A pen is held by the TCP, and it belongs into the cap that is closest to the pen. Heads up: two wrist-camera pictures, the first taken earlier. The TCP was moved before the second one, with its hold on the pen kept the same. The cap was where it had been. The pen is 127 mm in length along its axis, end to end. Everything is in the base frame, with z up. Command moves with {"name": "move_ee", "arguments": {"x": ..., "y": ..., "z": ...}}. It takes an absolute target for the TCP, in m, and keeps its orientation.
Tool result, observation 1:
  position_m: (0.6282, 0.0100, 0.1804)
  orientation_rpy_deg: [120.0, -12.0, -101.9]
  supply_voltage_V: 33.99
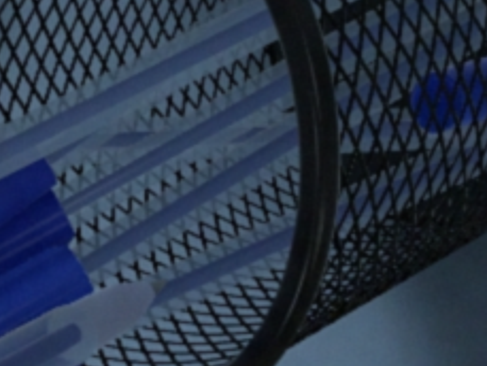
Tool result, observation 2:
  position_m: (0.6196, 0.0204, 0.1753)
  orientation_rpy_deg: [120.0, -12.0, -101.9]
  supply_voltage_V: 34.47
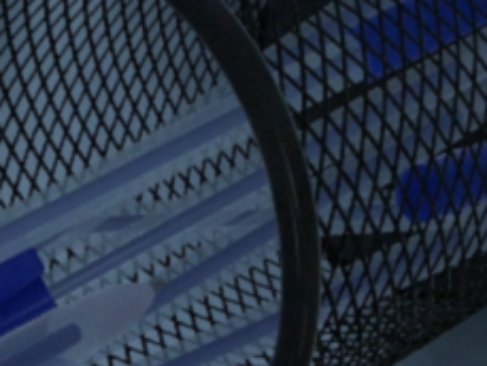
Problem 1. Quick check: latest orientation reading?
[120.0, -12.0, -101.9]
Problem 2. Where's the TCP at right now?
(0.6196, 0.0204, 0.1753)
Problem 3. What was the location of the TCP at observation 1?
(0.6282, 0.0100, 0.1804)
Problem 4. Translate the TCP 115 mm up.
{"name": "move_ee", "arguments": {"x": 0.6196, "y": 0.0204, "z": 0.2903}}
